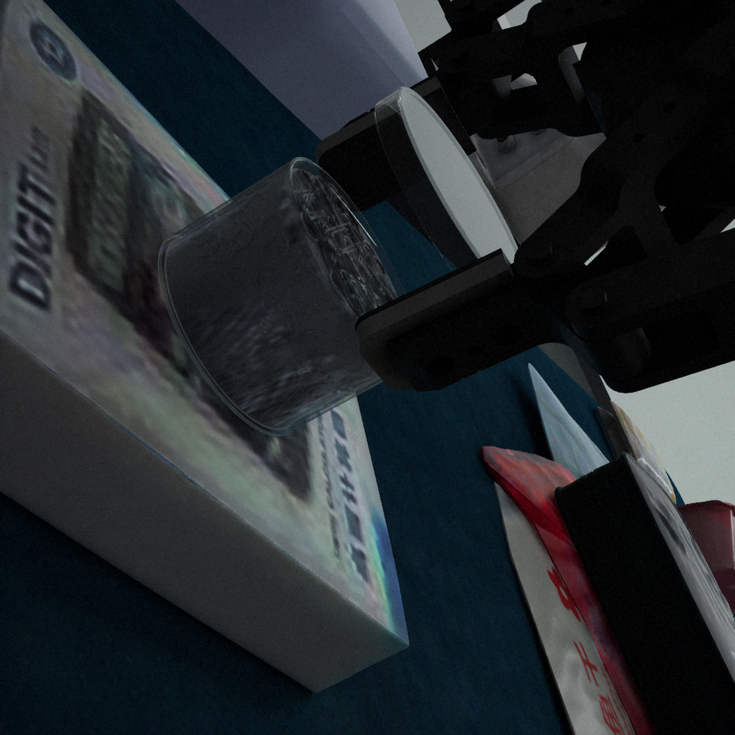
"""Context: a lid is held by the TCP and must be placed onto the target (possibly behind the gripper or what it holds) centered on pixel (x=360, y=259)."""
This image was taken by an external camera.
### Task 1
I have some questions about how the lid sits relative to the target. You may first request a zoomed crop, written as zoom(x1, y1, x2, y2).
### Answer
zoom(120, 20, 550, 450)
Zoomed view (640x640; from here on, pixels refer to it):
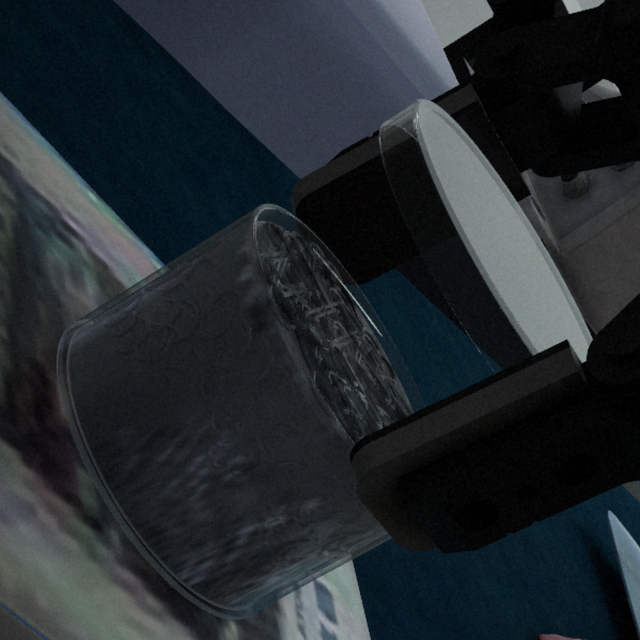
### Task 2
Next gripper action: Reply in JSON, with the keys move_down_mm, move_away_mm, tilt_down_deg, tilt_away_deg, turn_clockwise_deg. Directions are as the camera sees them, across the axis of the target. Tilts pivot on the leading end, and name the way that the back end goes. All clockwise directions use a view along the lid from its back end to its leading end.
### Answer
{"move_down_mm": -0.1, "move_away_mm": -0.3, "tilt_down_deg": 1, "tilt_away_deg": 1, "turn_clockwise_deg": 0}
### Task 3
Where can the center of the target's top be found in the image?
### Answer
[358, 355]
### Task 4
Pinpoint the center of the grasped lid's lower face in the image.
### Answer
[482, 283]
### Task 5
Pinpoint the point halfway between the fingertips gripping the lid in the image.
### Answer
[356, 356]
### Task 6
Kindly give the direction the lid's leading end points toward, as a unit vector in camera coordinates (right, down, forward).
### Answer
[-0.82, 0.47, 0.32]
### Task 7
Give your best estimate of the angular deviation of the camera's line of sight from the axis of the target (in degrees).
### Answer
75°
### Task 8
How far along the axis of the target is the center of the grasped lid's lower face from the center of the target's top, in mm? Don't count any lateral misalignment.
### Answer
23.7 mm
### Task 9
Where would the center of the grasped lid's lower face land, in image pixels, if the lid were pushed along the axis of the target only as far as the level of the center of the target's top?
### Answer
[358, 355]
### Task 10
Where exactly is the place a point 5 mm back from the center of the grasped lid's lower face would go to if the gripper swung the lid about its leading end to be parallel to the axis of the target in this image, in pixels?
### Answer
[509, 267]
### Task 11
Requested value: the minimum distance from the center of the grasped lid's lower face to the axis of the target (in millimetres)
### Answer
0.3 mm
